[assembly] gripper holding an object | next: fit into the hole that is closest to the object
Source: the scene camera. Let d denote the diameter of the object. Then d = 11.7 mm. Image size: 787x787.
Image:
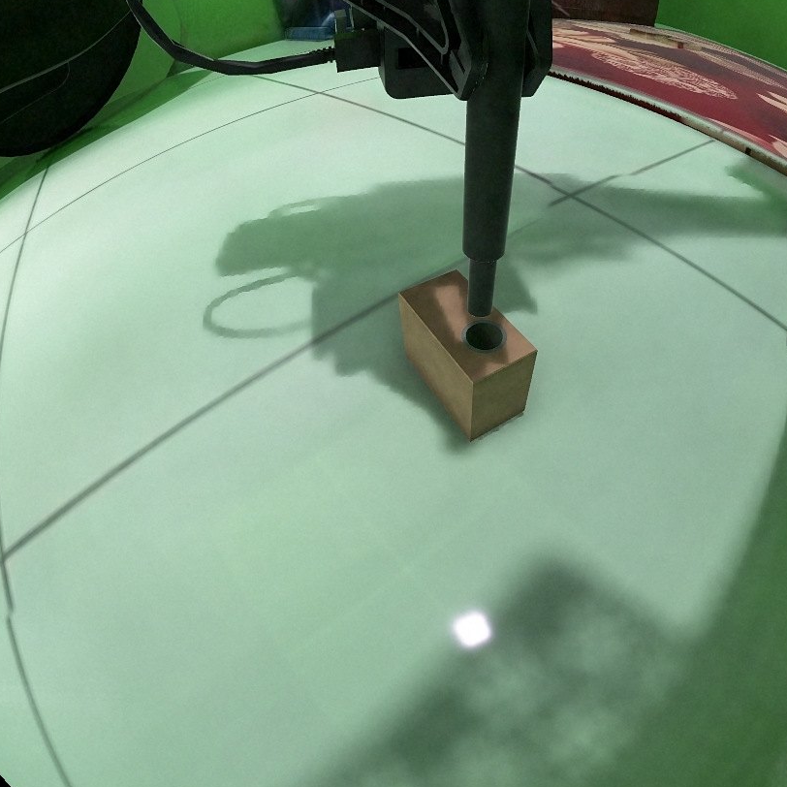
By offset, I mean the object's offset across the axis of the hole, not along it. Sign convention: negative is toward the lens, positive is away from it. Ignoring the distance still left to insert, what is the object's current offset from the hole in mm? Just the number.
-4

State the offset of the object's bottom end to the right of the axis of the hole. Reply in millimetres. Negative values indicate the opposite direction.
-2

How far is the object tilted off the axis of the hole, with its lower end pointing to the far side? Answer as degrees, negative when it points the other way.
0

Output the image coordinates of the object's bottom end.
(479, 310)

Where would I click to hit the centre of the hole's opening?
(484, 335)

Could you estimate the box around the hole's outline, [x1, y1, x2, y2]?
[465, 322, 502, 349]

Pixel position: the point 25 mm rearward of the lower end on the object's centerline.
(484, 243)

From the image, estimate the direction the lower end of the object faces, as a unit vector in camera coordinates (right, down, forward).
[-0.04, 0.64, 0.77]

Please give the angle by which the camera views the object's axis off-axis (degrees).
46

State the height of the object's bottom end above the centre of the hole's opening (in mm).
16

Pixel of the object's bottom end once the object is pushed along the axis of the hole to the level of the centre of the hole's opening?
(477, 344)

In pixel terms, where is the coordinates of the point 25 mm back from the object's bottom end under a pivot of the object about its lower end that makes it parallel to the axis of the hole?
(483, 243)

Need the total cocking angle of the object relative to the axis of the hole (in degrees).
1
